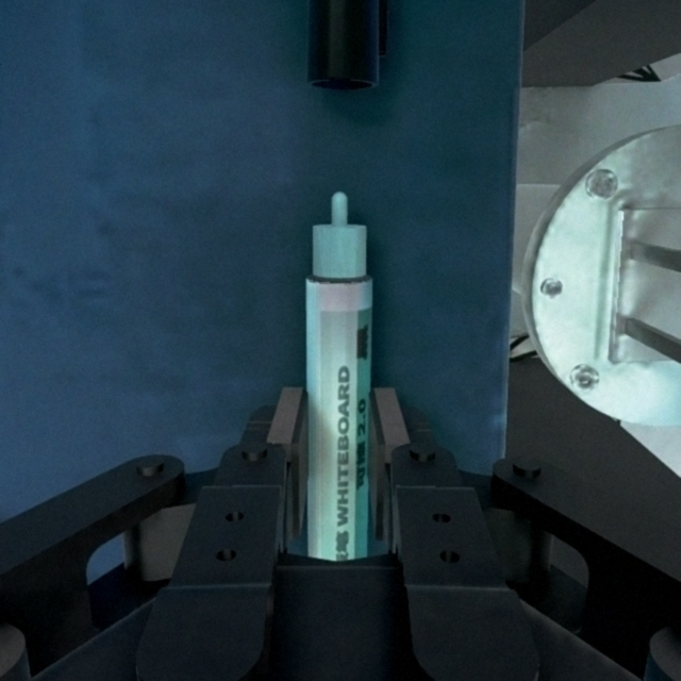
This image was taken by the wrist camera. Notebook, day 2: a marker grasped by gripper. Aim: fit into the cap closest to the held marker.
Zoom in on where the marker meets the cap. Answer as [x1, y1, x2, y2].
[120, 70, 470, 420]
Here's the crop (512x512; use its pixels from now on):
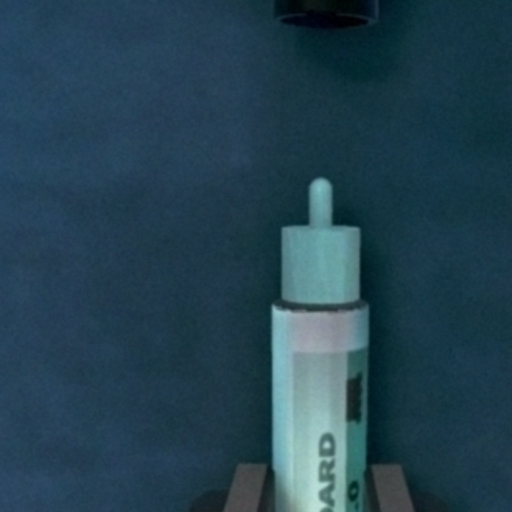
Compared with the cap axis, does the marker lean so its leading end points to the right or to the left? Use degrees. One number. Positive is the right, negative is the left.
0
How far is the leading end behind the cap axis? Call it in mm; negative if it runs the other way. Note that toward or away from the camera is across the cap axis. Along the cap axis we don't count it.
-2
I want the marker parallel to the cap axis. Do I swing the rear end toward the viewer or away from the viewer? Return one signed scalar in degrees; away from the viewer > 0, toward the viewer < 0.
0
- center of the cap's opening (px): [324, 21]
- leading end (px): [321, 177]
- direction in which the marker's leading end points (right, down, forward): [0.00, -0.97, -0.25]
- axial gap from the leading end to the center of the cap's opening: 23 mm
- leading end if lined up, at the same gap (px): [323, 177]
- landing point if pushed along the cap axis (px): [322, 19]
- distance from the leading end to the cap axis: 2 mm
